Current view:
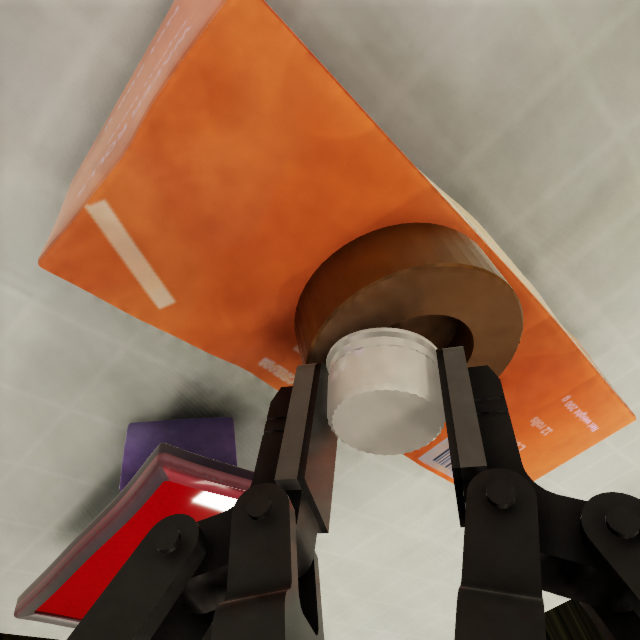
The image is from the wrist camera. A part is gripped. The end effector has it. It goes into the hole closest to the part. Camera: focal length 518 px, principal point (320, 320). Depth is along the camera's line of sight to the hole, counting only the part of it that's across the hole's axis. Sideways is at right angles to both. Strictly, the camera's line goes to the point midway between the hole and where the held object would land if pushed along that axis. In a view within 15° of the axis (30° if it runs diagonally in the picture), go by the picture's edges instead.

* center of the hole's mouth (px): (416, 358)
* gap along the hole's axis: 4.9 mm
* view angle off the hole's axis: 49.5°
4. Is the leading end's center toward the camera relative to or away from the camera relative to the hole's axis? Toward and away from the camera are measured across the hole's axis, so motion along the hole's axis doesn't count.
toward
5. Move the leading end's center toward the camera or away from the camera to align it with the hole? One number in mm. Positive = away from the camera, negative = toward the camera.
7.3
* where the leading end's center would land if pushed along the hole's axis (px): (378, 355)
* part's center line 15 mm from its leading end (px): (384, 410)
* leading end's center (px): (383, 367)
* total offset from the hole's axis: 11.9 mm
